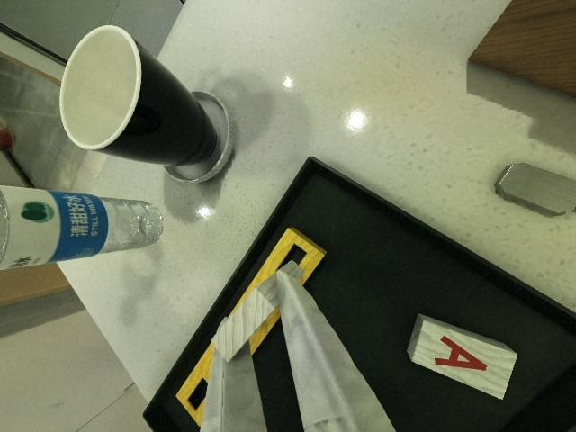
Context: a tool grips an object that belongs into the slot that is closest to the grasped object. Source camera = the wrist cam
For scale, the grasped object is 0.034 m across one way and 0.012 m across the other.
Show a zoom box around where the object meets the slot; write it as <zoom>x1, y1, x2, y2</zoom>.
<zoom>220, 220, 350, 350</zoom>
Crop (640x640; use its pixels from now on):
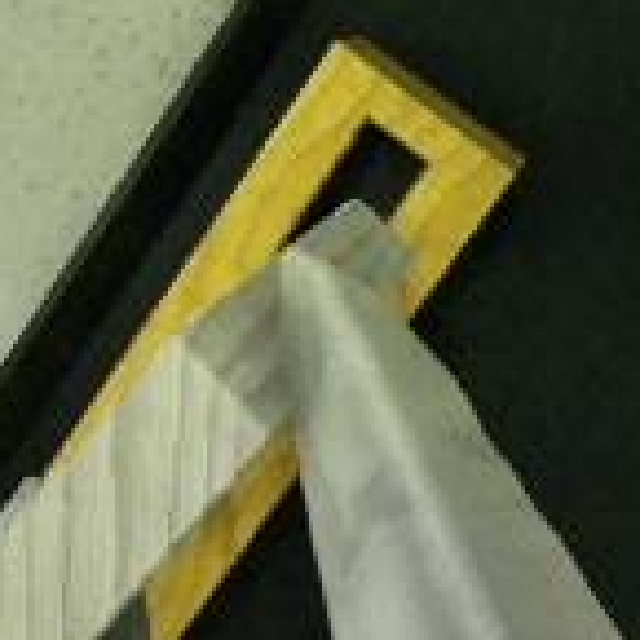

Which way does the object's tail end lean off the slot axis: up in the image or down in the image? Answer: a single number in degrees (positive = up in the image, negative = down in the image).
0.0

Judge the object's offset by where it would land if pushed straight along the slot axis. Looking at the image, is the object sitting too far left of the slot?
No

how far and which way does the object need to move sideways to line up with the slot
7 mm left

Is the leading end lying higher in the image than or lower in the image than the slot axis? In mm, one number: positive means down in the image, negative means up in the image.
+4

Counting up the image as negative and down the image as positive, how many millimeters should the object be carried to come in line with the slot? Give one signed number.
-4 mm

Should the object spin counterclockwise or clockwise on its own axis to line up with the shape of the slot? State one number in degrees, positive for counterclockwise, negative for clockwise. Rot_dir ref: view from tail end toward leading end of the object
+5.0

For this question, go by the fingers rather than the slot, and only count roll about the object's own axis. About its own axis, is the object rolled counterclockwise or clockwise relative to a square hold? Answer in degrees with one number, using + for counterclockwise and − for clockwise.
+12.2
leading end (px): [314, 310]
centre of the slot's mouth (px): [343, 218]
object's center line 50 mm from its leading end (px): [137, 487]
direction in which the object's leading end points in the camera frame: [0.30, 0.02, 0.95]
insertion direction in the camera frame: [0.30, 0.02, 0.95]
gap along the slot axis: 37 mm
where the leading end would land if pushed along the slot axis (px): [380, 244]
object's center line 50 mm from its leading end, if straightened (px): [136, 488]
